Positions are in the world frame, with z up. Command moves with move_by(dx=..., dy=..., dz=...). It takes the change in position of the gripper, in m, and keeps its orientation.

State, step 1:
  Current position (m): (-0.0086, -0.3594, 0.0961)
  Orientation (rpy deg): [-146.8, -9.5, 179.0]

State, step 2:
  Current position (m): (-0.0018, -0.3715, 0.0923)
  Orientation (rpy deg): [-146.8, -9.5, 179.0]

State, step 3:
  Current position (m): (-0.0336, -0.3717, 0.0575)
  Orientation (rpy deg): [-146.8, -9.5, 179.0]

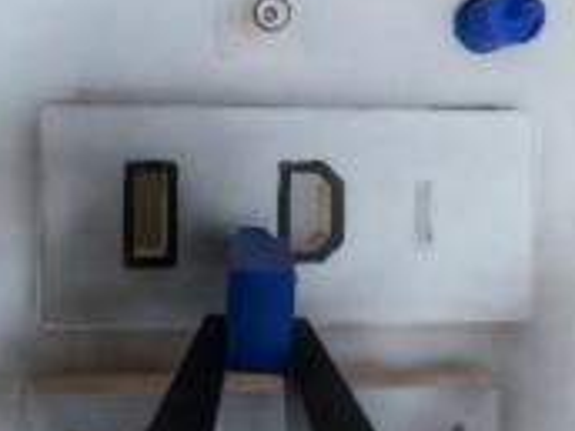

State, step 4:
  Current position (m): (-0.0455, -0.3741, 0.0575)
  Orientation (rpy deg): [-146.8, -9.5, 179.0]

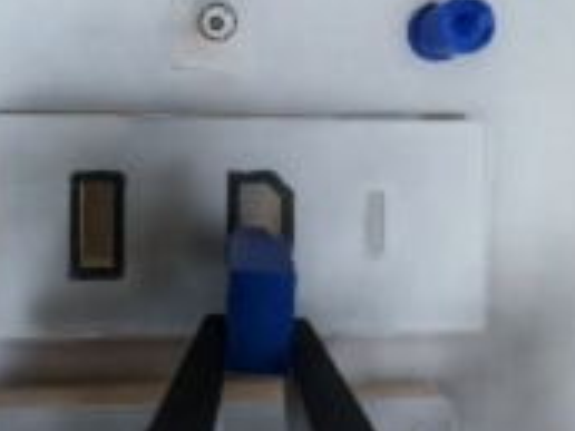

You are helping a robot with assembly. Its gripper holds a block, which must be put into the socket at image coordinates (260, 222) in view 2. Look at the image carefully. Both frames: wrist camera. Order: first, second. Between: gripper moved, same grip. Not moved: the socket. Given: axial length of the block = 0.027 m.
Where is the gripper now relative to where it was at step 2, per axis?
(-0.0437, -0.0026, -0.0348)
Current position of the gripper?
(-0.0455, -0.3741, 0.0575)
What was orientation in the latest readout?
[-146.8, -9.5, 179.0]
